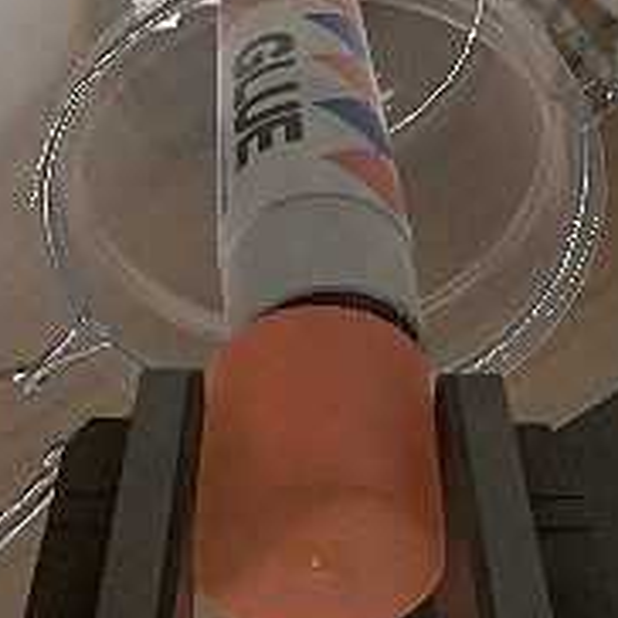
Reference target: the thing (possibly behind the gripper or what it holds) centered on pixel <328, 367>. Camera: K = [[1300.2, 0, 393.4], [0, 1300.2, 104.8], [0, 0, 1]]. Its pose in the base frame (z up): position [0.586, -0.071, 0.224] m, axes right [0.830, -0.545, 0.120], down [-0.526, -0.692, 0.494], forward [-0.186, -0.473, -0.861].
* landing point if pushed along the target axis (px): (315, 368)
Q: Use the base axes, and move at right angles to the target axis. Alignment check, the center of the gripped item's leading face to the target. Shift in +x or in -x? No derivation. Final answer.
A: +x
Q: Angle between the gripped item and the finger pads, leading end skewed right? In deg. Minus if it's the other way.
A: 0
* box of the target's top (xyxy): [225, 284, 430, 442]
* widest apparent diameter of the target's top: 206 px
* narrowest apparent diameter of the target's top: 156 px
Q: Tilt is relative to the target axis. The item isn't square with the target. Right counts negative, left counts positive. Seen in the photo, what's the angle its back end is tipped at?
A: 4°
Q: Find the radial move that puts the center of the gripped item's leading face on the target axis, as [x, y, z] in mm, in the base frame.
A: [1.3, -0.9, 0.0]
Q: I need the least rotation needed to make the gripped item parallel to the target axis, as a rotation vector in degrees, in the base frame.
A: [-1, 6, 0]
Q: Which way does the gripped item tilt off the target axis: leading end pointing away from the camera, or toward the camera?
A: toward
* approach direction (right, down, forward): [-0.12, -0.49, 0.86]
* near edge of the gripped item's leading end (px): (307, 305)
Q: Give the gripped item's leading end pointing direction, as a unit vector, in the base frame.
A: [0.10, 0.03, -1.00]
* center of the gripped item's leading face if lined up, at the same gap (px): (331, 388)
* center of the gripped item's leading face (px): (318, 389)
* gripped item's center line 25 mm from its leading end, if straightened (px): (334, 556)
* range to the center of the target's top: 16.2 cm
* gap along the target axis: 4 mm
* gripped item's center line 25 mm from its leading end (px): (319, 569)
